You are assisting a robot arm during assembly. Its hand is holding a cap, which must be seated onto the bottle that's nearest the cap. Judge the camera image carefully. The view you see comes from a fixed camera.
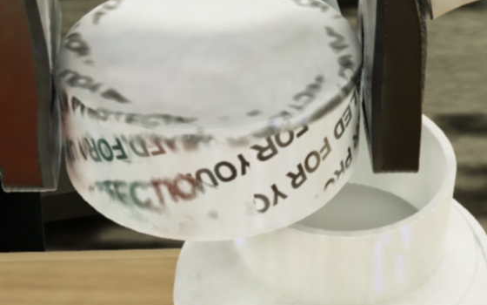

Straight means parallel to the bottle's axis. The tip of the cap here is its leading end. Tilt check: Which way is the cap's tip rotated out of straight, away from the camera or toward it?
The tip is rotated 5° toward the camera.

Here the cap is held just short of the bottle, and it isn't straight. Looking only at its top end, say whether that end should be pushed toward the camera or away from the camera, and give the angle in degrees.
Toward the camera, 5°

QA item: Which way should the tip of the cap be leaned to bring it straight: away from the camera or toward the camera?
The tip should be leaned 5° away from the camera.

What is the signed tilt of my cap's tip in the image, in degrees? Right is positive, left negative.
2°

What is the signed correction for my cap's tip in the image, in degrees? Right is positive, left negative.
-2°

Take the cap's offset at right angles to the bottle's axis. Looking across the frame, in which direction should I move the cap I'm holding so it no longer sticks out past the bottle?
To the right.

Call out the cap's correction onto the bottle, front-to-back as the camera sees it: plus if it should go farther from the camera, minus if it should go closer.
+4 mm

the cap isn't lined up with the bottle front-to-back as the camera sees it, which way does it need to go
back, away from the camera

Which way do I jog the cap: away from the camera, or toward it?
away
